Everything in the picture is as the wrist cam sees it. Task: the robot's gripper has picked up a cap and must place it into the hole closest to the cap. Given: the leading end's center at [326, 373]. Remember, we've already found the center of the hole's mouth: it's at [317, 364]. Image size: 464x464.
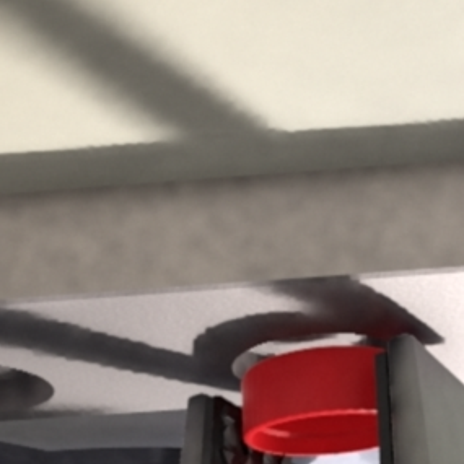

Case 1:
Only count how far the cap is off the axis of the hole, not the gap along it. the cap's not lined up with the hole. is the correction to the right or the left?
to the left
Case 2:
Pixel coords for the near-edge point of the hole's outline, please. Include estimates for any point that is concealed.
[314, 334]
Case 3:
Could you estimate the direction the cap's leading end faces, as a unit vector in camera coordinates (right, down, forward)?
[-0.06, -0.93, 0.36]
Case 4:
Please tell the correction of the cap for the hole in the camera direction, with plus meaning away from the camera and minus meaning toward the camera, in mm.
+3.4 mm
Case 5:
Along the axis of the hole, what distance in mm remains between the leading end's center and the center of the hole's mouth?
2.9 mm
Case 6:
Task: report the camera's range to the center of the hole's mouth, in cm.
14.4 cm
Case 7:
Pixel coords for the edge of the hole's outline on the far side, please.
[319, 390]
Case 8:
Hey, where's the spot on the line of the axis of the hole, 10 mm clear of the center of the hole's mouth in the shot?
[321, 417]
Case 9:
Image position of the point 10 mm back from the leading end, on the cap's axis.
[330, 427]
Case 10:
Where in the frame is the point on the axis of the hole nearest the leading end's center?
[318, 379]
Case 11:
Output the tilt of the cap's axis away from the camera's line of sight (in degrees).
71°
